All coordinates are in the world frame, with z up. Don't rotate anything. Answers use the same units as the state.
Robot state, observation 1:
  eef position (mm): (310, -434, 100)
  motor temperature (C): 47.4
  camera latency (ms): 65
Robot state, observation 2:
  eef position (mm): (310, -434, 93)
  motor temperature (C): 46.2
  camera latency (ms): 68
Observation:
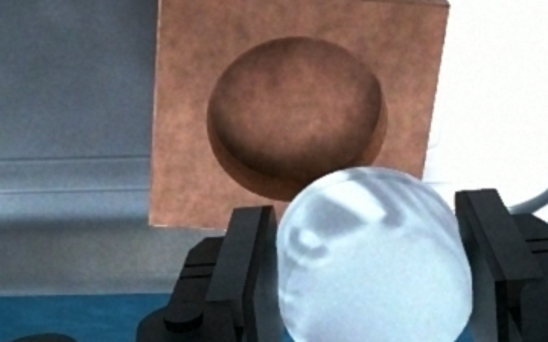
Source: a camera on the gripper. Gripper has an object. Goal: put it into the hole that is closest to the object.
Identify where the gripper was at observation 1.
(310, -434, 100)
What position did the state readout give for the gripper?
(310, -434, 93)
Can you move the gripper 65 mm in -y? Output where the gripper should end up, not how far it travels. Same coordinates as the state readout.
(310, -499, 93)
